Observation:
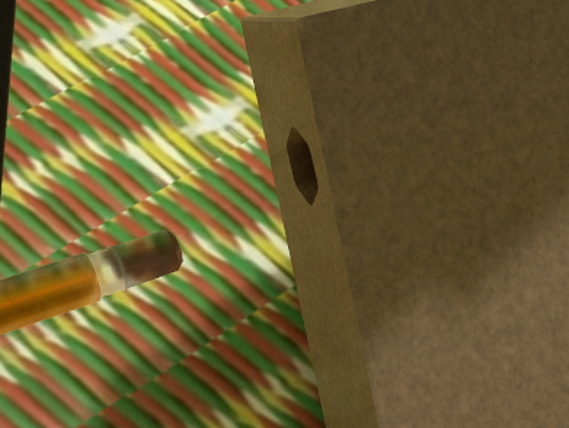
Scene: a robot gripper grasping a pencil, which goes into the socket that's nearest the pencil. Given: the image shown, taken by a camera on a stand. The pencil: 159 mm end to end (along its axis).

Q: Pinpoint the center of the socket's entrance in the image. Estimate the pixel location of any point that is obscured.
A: (302, 166)

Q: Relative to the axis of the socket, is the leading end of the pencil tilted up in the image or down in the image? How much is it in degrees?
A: Up, 3°

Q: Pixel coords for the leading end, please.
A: (176, 248)

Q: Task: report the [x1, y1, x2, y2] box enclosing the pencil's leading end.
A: [168, 227, 185, 268]

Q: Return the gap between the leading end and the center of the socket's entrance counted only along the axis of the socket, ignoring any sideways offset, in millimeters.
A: 23.3 mm

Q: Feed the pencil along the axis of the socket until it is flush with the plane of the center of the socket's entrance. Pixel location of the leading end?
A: (313, 211)

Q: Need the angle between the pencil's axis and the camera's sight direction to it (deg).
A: 77°

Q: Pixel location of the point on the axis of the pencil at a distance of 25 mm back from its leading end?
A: (24, 299)

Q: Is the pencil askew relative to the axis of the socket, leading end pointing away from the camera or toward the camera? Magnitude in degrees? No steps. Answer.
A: Away, 1°

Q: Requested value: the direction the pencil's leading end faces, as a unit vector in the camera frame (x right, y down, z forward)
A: [0.90, -0.29, 0.33]
